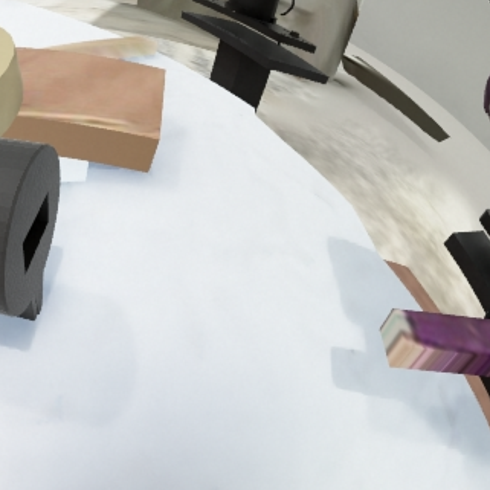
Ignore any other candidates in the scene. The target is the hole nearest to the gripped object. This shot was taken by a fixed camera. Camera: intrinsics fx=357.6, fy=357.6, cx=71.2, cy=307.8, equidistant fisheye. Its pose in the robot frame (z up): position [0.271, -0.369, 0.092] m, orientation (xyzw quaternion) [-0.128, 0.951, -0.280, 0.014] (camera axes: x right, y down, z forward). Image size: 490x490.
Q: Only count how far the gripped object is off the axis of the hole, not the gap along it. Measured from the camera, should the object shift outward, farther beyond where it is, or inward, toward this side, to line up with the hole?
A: Inward

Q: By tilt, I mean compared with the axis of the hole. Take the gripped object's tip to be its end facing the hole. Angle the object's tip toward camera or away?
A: toward

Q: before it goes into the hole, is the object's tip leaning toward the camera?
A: no

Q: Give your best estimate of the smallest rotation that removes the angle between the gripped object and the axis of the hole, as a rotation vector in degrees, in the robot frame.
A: [0, -12, -2]

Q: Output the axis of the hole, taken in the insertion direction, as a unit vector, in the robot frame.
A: [1.00, 0.00, 0.00]

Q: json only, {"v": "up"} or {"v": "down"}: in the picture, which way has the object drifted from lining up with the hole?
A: {"v": "down"}

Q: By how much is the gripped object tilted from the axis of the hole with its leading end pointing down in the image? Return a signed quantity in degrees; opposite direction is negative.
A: 9

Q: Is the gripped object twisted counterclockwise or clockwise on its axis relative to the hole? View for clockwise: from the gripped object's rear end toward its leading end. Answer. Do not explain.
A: clockwise

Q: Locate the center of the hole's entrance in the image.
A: [36, 231]

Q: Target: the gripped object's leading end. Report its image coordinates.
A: [390, 337]

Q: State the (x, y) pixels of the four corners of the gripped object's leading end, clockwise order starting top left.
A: [390, 308], [405, 347], [389, 367], [377, 328]

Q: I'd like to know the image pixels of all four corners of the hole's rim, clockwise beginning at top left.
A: [48, 191], [48, 222], [25, 275], [22, 244]

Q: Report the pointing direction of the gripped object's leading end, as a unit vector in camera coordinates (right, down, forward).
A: [-0.96, -0.10, 0.26]

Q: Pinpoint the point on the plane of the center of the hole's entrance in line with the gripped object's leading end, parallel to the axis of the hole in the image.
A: [37, 241]
